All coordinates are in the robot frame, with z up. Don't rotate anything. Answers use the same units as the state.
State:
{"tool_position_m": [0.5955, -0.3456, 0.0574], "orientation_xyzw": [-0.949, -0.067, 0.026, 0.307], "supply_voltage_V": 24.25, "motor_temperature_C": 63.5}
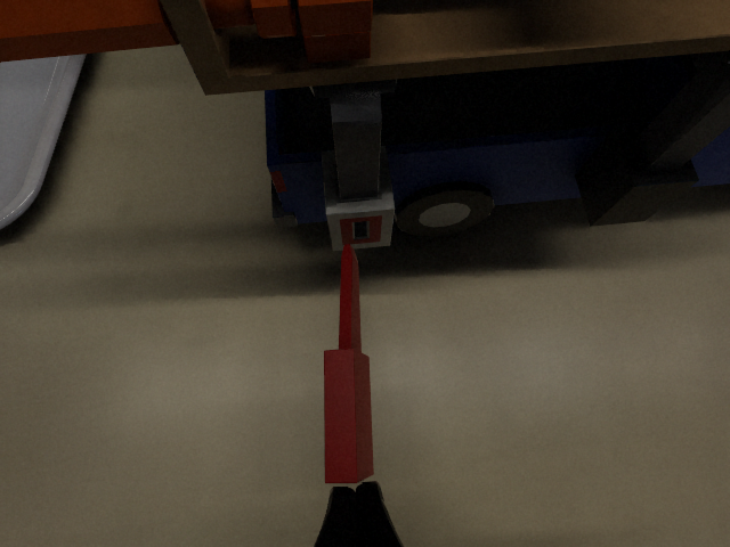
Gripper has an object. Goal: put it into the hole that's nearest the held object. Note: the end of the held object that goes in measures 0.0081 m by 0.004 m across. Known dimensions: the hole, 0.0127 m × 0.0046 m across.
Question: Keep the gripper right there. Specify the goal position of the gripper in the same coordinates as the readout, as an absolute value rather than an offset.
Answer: [0.5955, -0.3456, 0.0574]
